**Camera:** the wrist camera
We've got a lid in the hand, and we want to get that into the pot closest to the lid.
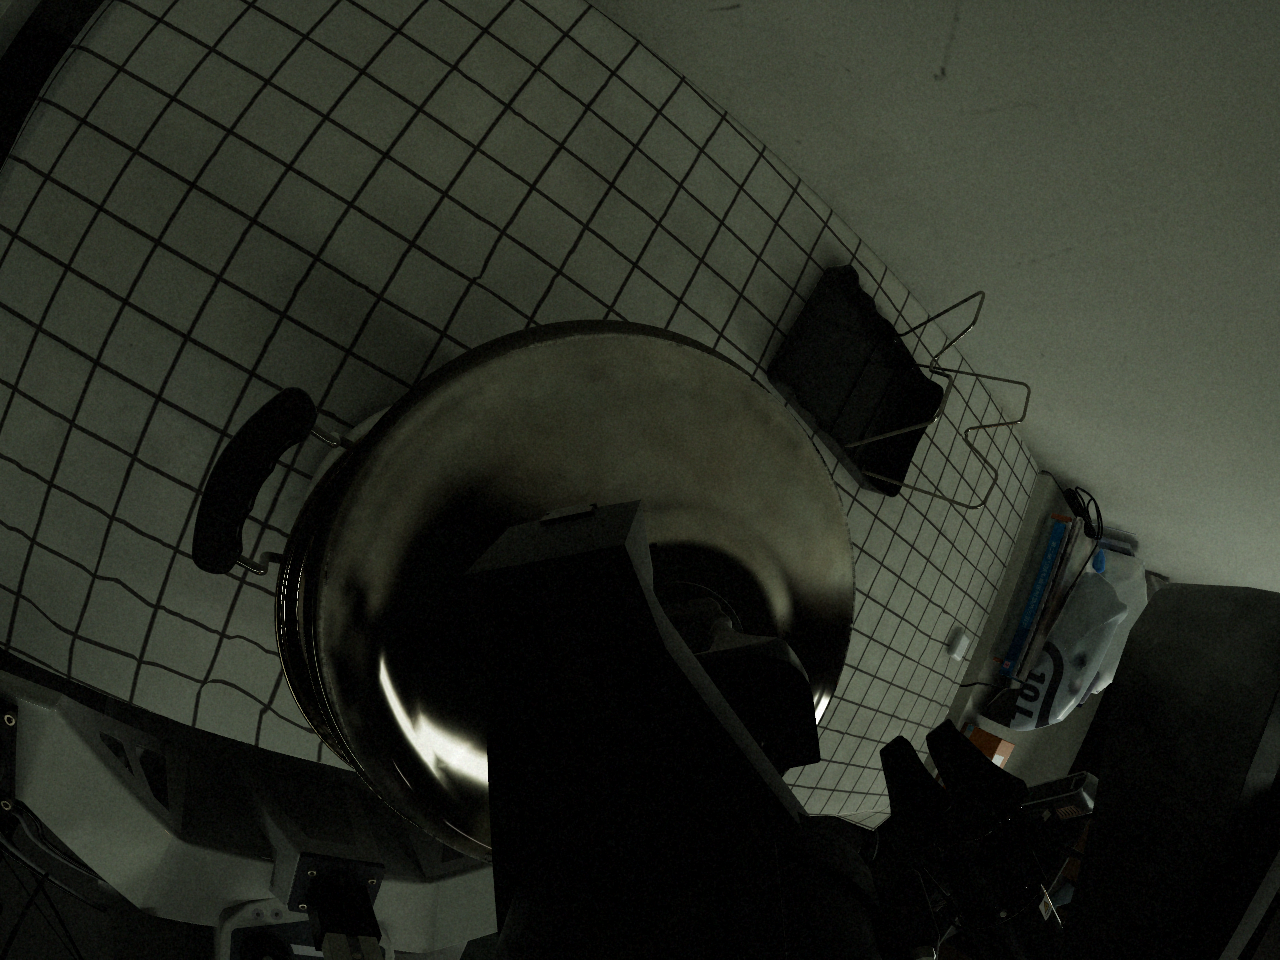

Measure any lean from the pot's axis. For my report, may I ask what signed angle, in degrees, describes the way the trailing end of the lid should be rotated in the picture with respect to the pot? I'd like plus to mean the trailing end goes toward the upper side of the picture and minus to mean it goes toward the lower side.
-6°
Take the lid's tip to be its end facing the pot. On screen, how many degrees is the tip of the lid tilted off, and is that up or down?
6°, down
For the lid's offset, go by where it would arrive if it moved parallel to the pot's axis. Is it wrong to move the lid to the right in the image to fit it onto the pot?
Yes
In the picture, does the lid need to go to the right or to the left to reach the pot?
It needs to go to the left.
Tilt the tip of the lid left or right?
Left
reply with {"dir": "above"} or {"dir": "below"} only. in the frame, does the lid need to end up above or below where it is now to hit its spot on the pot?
{"dir": "below"}
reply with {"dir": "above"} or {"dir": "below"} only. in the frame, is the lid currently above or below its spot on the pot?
{"dir": "above"}
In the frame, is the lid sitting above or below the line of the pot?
Above
